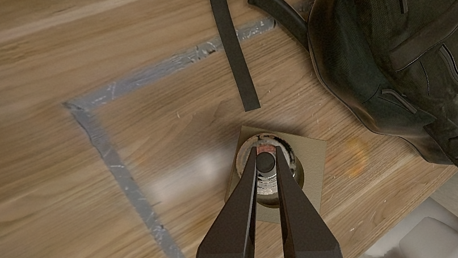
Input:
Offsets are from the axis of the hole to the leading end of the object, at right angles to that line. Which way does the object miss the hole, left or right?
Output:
left
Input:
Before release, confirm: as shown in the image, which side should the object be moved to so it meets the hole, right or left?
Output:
Right
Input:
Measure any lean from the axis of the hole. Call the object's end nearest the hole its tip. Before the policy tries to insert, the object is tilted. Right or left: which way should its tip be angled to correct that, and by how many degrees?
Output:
Left, 7 degrees
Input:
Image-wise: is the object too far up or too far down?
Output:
Too far up
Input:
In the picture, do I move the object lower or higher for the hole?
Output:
Move it lower in the picture.
